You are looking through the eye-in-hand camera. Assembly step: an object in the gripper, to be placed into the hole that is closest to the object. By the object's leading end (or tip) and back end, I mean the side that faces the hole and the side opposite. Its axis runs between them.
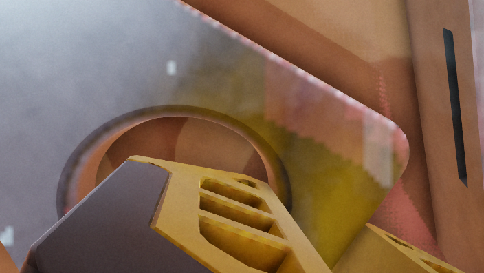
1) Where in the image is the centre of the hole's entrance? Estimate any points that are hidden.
[456, 112]
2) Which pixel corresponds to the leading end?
[408, 144]
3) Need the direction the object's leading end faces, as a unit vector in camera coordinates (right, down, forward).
[0.97, -0.25, 0.08]
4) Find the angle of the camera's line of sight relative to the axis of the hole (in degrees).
69
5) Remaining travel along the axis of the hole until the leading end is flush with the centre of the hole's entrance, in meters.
0.0113 m
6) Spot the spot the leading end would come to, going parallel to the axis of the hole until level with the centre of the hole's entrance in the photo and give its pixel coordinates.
[459, 130]
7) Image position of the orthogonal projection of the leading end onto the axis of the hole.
[404, 126]
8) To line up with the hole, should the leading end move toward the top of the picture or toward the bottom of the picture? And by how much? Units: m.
0.0039 m up
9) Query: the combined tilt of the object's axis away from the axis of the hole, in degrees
0
